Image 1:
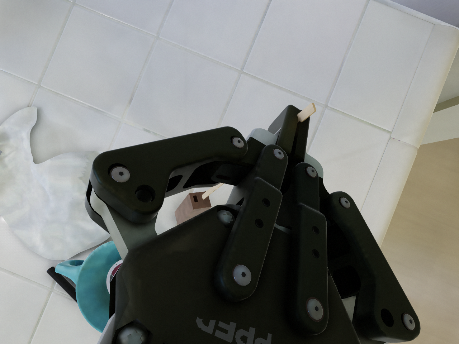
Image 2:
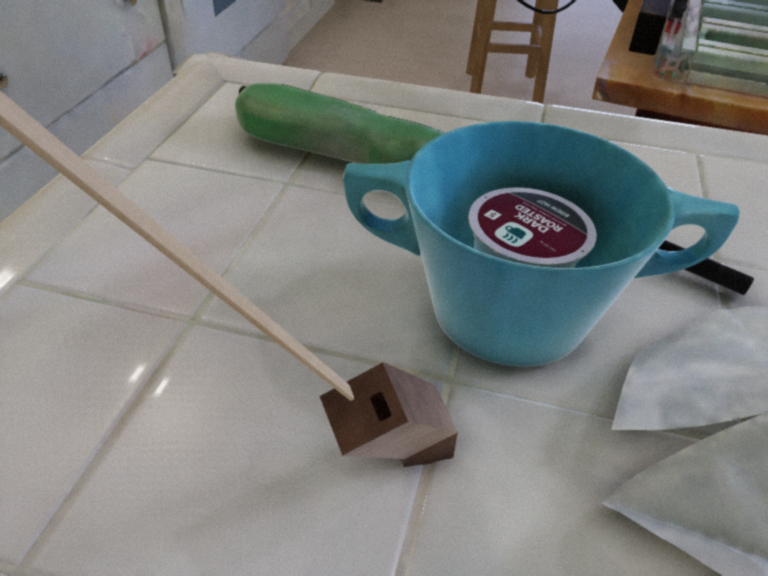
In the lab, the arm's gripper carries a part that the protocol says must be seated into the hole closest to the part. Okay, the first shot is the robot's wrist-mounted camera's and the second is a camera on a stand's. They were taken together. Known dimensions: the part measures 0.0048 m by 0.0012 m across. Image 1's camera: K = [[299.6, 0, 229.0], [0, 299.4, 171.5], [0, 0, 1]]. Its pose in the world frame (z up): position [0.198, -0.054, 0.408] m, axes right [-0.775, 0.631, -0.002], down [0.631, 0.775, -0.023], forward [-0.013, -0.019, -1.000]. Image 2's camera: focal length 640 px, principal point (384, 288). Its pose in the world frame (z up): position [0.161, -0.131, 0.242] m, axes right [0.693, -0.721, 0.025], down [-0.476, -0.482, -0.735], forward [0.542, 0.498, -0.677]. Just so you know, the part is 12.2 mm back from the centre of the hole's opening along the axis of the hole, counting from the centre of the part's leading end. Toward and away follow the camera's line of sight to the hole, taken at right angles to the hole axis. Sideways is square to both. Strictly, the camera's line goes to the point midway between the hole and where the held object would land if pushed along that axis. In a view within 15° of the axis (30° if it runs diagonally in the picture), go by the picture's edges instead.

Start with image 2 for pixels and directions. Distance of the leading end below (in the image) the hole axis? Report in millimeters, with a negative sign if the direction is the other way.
-1.4
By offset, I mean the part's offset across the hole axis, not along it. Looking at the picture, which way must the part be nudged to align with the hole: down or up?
Down
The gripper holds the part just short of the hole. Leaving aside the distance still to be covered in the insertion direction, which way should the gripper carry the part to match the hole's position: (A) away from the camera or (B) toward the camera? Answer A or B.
B
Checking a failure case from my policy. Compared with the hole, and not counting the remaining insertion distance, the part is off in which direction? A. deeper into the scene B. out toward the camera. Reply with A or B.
A
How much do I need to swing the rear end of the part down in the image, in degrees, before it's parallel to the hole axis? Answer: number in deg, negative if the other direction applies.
10.4
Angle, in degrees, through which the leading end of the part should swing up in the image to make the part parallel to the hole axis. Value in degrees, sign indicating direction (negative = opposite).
10.4
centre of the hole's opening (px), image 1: (195, 198)
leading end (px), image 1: (202, 197)
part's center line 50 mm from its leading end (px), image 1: (220, 183)
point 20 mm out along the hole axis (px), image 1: (202, 190)
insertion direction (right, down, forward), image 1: [-0.42, 0.46, 0.78]
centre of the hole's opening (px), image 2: (380, 406)
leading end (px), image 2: (349, 392)
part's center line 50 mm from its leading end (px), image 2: (254, 315)
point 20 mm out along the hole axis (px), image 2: (351, 398)
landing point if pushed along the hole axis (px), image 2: (367, 397)
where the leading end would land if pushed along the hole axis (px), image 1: (198, 201)
